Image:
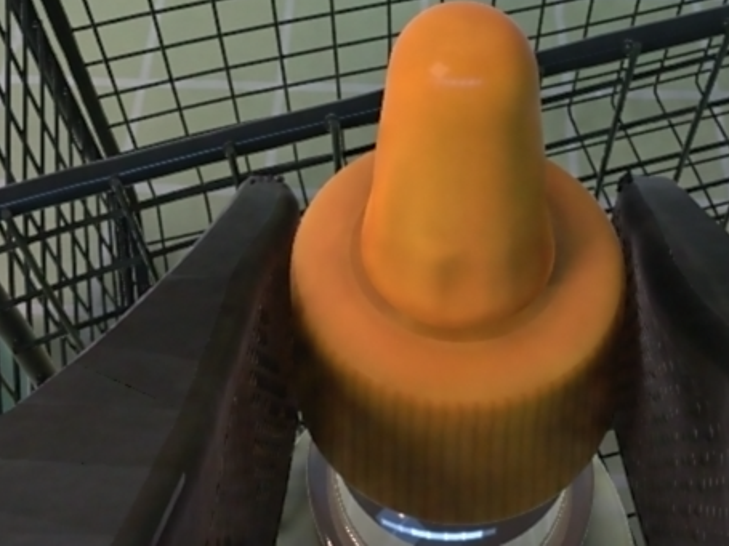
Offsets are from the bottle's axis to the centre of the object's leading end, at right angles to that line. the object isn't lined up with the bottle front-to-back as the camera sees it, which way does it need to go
forward, toward the camera
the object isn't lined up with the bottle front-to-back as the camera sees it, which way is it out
back, away from the camera
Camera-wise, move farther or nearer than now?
Nearer
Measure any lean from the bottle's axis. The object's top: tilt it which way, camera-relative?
Toward the camera.
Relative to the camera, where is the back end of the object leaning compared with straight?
Away from the camera
